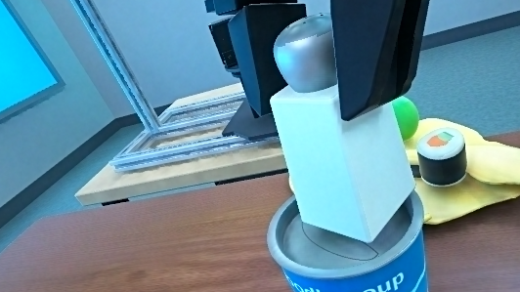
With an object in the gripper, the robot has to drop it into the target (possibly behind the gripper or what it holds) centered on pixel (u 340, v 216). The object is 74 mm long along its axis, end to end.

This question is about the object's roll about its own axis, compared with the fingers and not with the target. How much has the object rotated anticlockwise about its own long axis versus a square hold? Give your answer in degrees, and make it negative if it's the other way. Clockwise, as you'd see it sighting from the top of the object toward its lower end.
-0.4
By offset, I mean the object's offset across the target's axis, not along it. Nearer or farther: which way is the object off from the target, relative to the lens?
Farther
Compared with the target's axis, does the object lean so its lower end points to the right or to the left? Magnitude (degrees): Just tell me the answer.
Right, 1.4 degrees
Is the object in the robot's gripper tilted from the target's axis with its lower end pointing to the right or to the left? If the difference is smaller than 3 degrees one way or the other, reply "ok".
ok
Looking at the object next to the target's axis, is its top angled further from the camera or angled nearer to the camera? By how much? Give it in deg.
Nearer, 0.7 degrees
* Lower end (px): x=358, y=205
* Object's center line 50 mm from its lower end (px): x=327, y=92
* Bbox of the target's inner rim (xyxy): [276, 176, 412, 268]
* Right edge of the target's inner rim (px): x=410, y=198
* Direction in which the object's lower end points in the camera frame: [0.31, 0.77, 0.56]
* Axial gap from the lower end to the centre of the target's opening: 2 mm
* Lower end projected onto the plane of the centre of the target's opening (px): x=359, y=209
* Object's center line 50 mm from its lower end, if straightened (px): x=330, y=91
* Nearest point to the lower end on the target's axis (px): x=339, y=212
